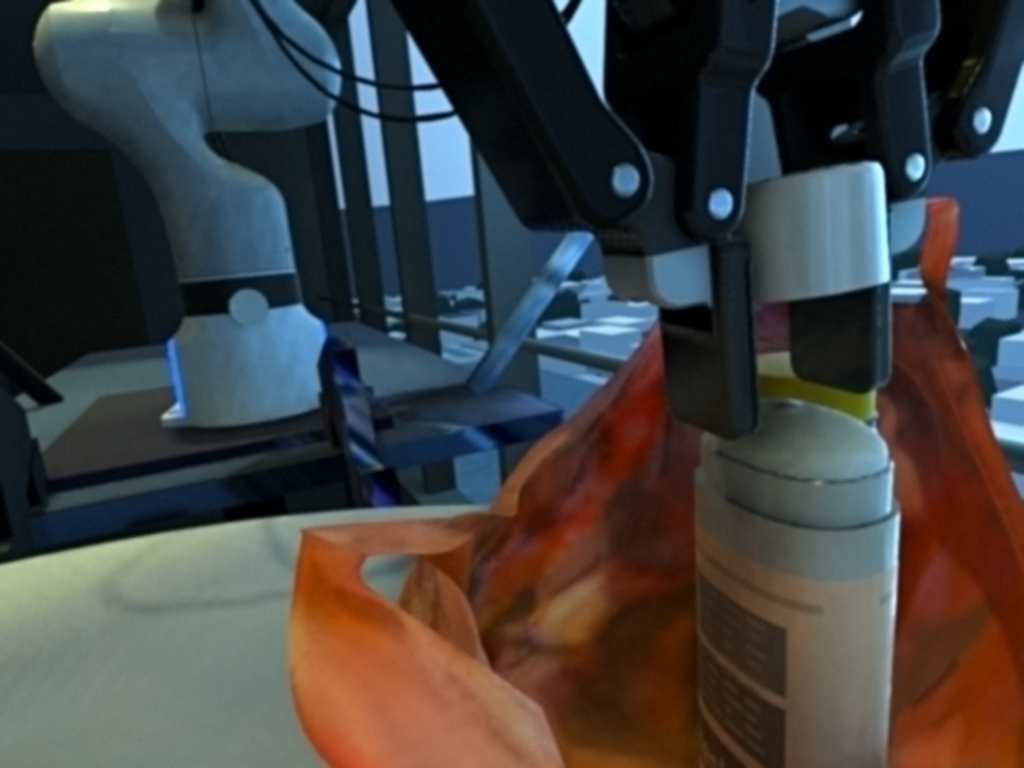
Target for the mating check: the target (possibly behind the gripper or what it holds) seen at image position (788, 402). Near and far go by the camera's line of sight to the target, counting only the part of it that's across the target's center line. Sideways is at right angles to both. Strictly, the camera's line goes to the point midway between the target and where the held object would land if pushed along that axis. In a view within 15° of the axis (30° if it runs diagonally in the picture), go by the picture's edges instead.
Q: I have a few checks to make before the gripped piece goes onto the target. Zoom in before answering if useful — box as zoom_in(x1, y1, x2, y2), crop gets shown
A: zoom_in(630, 170, 950, 490)
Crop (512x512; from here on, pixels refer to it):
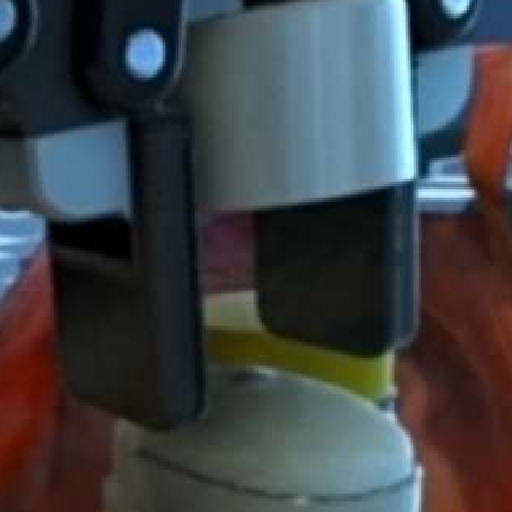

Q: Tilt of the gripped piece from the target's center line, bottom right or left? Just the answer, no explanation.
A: Right

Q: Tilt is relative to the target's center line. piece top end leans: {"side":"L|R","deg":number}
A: {"side":"L","deg":5.3}

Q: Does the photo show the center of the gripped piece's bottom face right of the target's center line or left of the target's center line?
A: Left

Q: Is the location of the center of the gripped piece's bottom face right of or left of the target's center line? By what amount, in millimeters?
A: Left, 3.7 mm
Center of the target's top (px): [254, 372]
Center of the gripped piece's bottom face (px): [225, 193]
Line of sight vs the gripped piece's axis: 84.3°
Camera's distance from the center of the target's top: 14.5 cm
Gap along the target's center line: 23.8 mm
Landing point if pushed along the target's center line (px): [223, 373]
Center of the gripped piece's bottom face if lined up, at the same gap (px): [256, 191]
